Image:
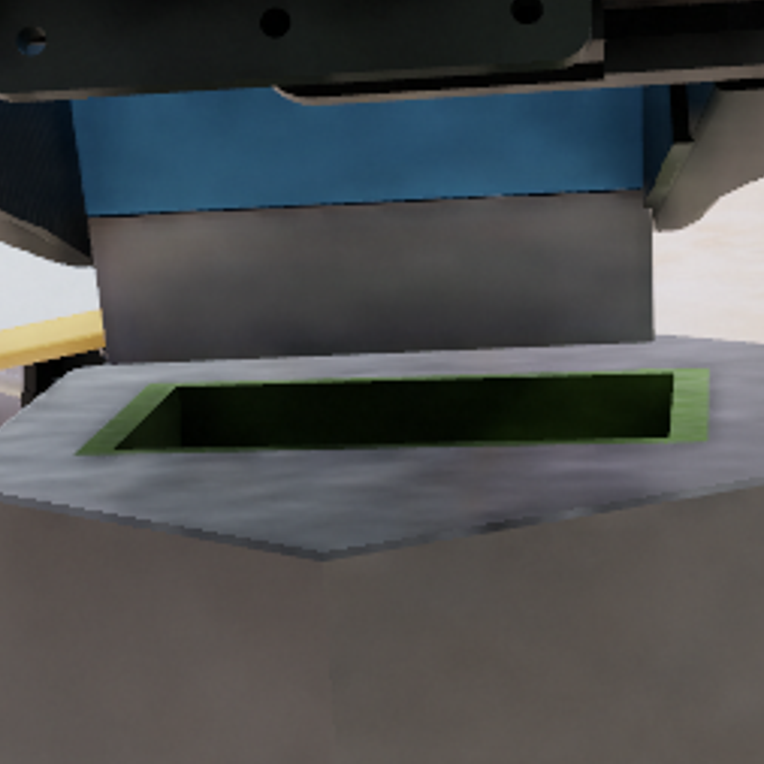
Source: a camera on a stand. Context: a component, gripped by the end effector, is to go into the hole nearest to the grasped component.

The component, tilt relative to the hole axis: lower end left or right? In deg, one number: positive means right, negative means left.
1
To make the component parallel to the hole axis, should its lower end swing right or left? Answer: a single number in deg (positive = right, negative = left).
-1
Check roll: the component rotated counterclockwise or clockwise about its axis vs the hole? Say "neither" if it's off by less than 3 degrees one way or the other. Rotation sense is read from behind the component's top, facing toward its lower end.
Counterclockwise
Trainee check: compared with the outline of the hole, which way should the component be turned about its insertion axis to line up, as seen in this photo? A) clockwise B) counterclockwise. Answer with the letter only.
A
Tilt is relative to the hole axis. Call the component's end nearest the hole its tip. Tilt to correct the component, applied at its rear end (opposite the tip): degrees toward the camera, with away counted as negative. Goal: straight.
-15°
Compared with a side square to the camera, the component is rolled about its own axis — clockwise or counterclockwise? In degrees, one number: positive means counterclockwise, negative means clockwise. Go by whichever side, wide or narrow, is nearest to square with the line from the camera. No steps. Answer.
-5
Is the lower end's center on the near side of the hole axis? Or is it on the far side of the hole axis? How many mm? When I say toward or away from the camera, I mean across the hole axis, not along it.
Far side, 5 mm
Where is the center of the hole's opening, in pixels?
(403, 409)
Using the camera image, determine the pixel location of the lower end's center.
(384, 295)
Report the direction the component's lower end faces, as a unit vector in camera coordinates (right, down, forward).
[0.09, 0.90, 0.43]
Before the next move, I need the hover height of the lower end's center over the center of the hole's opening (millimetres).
13 mm
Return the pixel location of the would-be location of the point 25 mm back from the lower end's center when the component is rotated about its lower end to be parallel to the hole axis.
(371, 90)
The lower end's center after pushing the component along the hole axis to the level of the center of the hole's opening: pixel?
(391, 401)
